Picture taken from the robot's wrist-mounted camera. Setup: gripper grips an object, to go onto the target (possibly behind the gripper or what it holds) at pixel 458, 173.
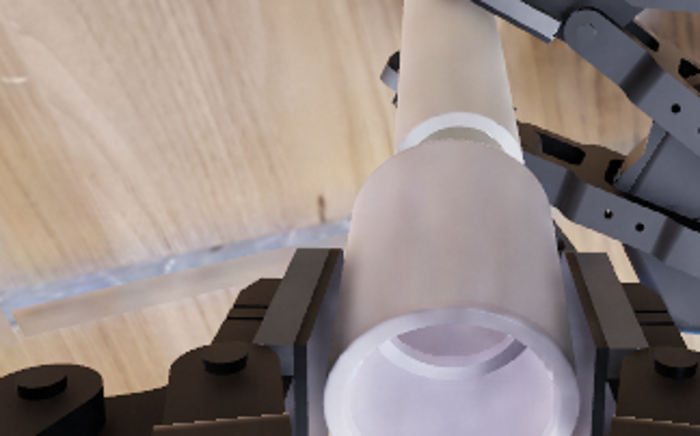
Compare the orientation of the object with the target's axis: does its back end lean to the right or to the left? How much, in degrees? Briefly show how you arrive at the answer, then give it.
Leading end at [452, 225]
30 mm back along its center line: [452, 340]
If it were straight, that would be at [456, 332]
The difference has a component of 4.6 px to the left
At about 6.99 px/mm, that's 4.6 / 6.99 = 0.7 mm
Its back end leans asin(0.7 / 30) = 1° that way, so its leading end points to the right
=> 1 deg left
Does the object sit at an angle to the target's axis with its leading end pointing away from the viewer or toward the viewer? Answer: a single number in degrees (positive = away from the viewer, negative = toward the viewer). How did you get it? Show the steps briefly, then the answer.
If it were straight, the object would be seen about 31° from end-on
It's seen about 33° from end-on
Its back end leans 33 - 31 = 2° away from the viewer, so its leading end points toward the viewer
=> -2
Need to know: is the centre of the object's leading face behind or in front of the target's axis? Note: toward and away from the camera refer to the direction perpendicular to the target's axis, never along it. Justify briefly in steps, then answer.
Leading end at [452, 225], target at [458, 173]
Gap along the axis ≈ 33.8 mm
Pushed straight on, it lands at [448, 139]
Its miss has a component of 34.3 px toward the viewer
Scale that way ≈ 4.43 px/mm
Offset = 34.3 / 4.43 = 7.7 mm
=> in front
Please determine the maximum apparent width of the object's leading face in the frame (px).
199
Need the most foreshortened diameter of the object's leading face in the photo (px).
166
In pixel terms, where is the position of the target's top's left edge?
[391, 176]
